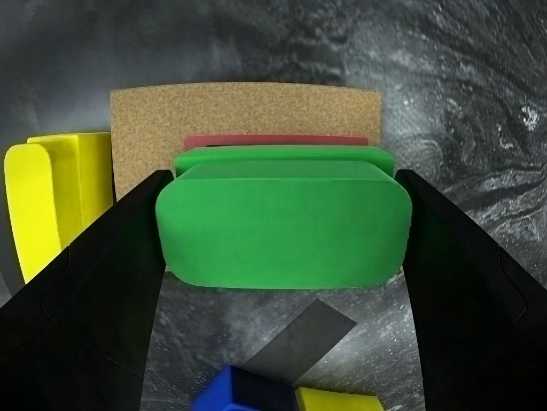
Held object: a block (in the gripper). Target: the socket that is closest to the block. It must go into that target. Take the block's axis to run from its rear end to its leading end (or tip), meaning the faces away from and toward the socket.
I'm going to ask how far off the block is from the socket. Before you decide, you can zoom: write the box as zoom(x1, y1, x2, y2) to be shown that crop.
zoom(140, 80, 440, 380)
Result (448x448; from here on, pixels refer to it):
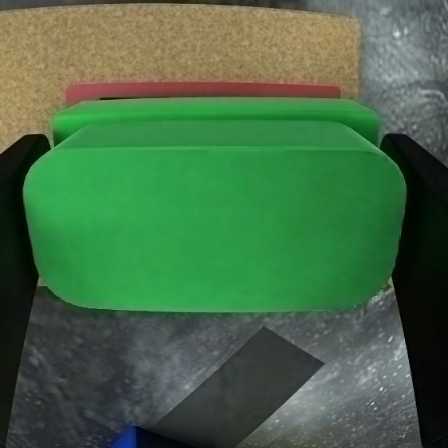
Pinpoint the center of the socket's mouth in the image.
(209, 154)
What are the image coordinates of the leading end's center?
(216, 164)
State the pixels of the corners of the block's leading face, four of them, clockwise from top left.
(78, 101), (353, 99), (342, 225), (91, 225)
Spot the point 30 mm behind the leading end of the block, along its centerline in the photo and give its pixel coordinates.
(214, 216)
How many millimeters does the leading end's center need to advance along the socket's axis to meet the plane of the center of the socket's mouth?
Can't tell exactly from nearly end-on: probably 20 to 33 mm. A side view would help.
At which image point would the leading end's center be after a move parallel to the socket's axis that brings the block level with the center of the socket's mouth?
(201, 147)
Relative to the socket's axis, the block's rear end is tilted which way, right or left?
Left
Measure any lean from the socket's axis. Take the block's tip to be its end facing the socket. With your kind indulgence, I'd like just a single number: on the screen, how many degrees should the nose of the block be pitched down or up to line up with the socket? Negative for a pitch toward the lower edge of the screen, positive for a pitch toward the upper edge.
-4.0°
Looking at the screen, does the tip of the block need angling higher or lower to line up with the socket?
Lower
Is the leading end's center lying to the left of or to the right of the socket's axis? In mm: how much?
Left, 2.5 mm
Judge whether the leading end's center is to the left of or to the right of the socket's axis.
Left
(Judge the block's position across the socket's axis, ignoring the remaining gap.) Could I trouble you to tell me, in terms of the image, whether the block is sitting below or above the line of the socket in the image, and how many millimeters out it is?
Above, 2.1 mm
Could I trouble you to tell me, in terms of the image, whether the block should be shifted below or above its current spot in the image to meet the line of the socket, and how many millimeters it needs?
Below, 2.1 mm
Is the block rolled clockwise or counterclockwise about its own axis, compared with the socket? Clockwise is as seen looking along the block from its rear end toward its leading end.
Counterclockwise
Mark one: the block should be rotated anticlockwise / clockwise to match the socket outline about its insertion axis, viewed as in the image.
clockwise
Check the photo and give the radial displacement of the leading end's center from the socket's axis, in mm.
3.2 mm
